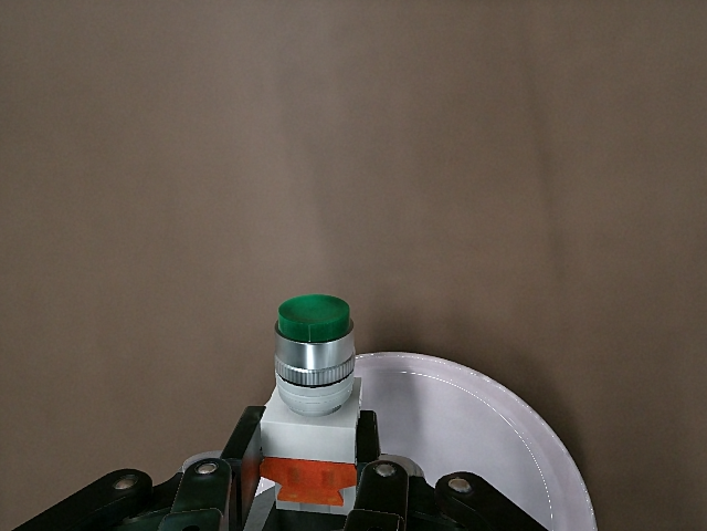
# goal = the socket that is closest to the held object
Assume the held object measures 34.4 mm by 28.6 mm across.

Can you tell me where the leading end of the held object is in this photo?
(317, 501)
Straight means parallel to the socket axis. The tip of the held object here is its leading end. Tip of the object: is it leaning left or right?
Left.
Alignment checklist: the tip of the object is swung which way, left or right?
left
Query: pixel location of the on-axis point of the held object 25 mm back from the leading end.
(316, 449)
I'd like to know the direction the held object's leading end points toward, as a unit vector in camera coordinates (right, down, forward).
[-0.01, 0.94, 0.33]
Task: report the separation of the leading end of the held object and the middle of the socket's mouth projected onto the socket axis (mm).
11.0
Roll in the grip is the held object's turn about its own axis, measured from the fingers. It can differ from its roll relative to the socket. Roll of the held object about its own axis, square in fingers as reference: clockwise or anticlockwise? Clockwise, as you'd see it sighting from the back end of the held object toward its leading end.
Clockwise
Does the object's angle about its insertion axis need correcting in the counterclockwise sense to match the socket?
Yes.
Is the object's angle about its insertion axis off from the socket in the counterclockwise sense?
No.
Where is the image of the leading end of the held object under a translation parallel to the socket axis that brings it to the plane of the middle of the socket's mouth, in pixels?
(322, 529)
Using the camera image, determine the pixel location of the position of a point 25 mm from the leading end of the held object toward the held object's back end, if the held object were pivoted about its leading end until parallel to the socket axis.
(306, 437)
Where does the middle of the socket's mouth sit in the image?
(307, 512)
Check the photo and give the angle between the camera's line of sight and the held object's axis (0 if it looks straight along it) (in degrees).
42
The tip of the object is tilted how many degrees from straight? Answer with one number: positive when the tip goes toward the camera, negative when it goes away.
-21°
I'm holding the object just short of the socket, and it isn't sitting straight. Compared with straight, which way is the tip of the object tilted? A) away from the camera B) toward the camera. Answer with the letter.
A
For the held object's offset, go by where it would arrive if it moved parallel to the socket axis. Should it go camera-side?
No.
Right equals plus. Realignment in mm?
-4.5 mm
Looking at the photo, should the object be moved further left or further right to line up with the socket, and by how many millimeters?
Further left, 4.5 mm
